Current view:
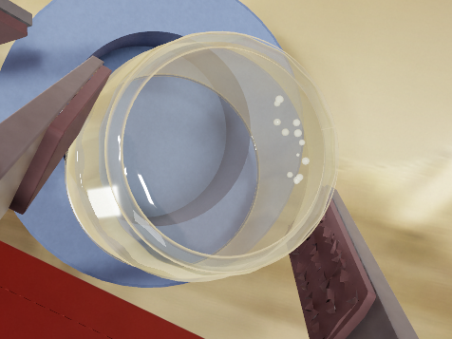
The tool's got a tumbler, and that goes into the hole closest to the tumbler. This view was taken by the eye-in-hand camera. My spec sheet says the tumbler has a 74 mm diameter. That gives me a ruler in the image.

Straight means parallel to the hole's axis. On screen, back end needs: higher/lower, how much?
Lower, 5°
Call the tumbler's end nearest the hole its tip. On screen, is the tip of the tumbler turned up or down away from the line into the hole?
down
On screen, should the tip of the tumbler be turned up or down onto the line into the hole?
up
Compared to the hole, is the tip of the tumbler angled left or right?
Right.
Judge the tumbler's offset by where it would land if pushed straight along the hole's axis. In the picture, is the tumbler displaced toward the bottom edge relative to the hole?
Yes
